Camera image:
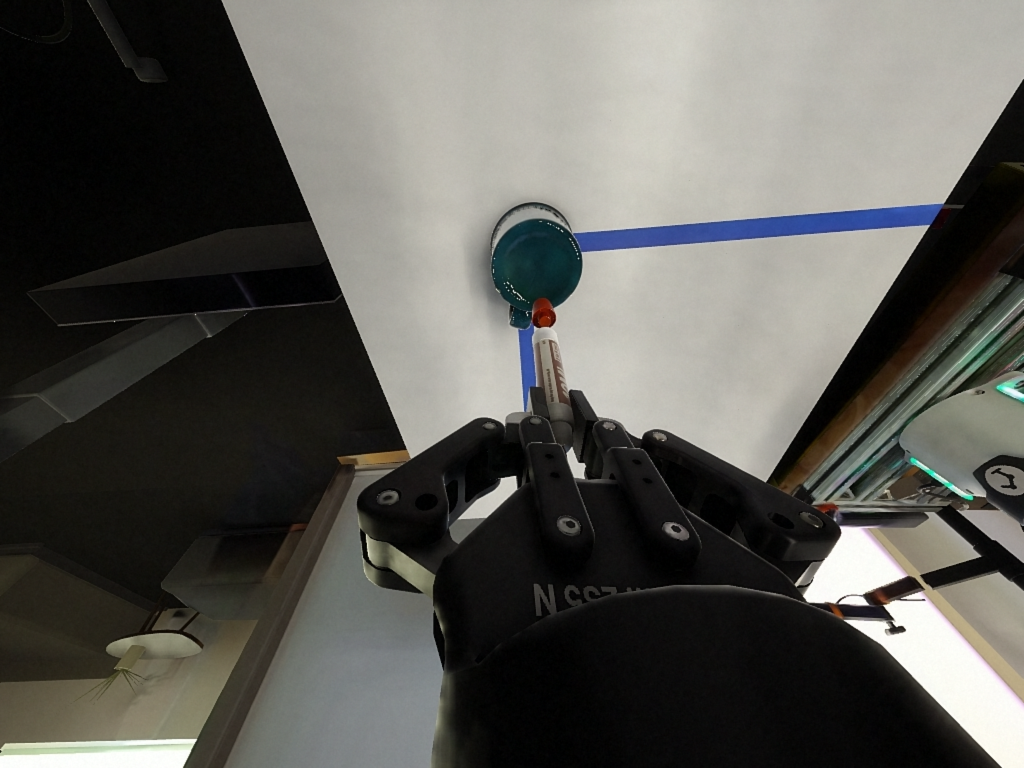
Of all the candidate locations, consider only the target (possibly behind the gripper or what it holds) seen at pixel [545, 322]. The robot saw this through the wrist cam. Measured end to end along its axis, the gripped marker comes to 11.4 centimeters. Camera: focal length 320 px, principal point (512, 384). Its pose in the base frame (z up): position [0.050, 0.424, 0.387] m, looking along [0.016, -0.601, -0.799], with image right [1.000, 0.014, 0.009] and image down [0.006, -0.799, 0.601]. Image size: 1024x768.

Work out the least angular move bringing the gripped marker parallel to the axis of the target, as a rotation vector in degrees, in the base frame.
[0, 1, 0]
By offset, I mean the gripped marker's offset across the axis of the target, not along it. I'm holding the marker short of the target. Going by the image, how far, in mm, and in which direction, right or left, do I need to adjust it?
3 mm, right
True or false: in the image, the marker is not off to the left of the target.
False
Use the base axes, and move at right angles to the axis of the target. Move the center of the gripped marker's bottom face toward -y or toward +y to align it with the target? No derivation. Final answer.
+y
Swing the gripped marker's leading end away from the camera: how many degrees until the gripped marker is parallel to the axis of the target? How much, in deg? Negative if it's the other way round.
0
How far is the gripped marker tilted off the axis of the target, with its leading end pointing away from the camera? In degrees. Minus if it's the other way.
0
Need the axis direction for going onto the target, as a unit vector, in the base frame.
[0.00, 0.00, -1.00]
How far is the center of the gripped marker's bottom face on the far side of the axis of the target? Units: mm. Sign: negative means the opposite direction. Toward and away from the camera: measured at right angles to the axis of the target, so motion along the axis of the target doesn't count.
4
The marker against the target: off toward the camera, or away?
away
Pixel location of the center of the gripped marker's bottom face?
(544, 338)
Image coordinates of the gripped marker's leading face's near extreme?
(542, 327)
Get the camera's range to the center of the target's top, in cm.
24.5 cm
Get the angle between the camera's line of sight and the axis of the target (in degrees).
27°
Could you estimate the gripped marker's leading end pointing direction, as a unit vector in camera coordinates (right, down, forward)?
[0.01, -0.60, 0.80]
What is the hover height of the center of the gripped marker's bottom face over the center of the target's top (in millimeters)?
16 mm
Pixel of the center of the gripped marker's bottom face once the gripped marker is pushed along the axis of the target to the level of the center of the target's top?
(542, 327)
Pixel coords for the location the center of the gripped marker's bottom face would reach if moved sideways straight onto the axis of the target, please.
(547, 332)
